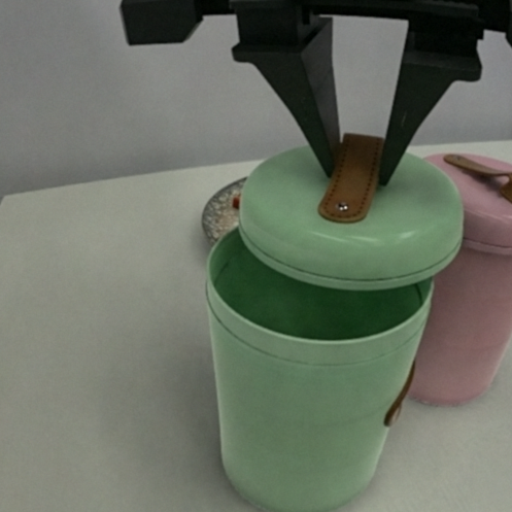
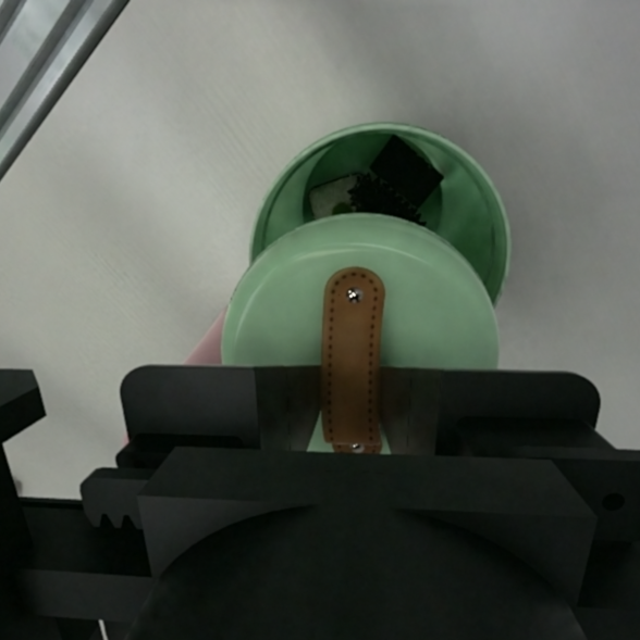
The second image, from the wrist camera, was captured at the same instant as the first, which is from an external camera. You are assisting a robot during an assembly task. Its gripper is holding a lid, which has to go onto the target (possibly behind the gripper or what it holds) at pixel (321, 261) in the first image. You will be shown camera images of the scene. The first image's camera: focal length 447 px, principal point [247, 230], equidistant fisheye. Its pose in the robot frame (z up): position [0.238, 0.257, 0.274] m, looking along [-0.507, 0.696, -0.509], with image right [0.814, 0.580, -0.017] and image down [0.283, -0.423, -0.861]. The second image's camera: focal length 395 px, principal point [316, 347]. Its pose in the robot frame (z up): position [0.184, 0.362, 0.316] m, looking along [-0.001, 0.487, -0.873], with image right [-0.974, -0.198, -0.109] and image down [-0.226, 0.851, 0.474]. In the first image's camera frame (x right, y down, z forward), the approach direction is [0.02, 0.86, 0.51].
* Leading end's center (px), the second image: [355, 350]
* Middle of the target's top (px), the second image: [374, 271]
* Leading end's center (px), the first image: [351, 218]

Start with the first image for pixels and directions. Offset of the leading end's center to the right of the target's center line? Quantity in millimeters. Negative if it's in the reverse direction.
12

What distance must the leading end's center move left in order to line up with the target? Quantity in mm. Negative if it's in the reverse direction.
12
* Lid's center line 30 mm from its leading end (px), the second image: [356, 386]

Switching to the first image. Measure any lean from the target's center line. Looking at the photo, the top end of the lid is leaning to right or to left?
left
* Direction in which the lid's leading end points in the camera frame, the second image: [0.09, -0.43, 0.90]
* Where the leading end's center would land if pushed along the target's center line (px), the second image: [356, 342]
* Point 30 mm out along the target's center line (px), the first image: [325, 202]
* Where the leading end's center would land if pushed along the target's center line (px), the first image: [349, 230]
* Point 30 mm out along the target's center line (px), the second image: [376, 298]

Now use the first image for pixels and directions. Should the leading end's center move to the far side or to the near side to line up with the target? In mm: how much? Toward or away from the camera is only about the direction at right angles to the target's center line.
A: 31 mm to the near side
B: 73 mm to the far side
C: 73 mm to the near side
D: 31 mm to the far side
A

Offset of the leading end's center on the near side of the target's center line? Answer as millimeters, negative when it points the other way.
-31

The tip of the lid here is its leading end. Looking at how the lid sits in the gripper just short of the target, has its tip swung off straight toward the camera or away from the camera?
Its tip has swung 2.4° away from the camera.

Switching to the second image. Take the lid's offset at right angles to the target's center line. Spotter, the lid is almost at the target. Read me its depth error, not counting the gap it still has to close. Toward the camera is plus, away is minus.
-32 mm

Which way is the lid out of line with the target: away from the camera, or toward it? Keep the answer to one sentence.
It is out of line away from the camera.
